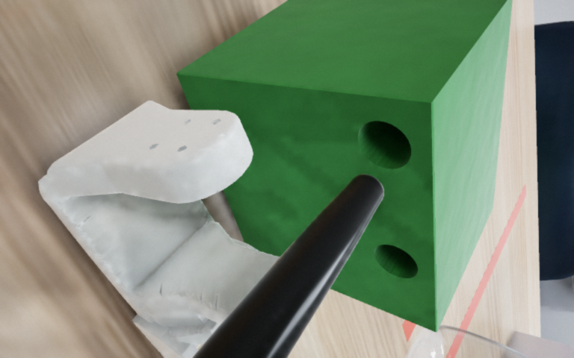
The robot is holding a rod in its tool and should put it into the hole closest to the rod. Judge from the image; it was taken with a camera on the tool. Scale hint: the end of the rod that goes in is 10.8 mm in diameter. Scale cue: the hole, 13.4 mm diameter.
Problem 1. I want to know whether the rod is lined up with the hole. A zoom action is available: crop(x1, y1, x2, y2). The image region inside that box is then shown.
crop(260, 30, 530, 300)
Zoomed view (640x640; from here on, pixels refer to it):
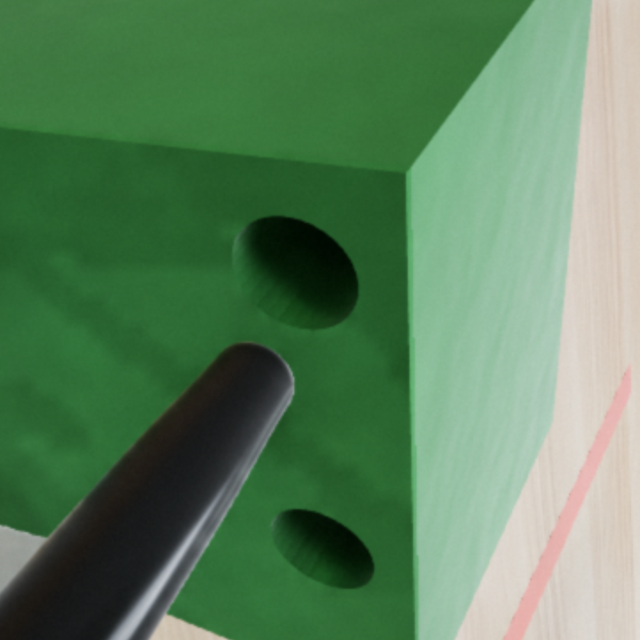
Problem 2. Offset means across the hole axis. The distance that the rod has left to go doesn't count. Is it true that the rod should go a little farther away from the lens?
Yes
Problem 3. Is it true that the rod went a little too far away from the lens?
No
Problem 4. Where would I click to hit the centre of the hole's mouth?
(293, 274)
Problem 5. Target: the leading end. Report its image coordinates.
(265, 363)
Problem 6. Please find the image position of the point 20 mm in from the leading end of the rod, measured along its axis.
(143, 525)
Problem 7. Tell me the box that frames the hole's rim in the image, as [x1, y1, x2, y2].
[232, 216, 358, 329]
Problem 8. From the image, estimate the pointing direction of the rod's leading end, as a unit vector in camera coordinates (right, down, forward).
[0.56, -0.60, 0.56]
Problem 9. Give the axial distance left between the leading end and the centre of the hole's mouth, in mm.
15 mm
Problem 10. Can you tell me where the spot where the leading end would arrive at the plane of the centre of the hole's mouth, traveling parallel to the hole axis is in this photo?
(336, 267)
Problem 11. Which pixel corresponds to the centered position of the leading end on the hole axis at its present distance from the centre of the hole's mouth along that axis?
(220, 368)
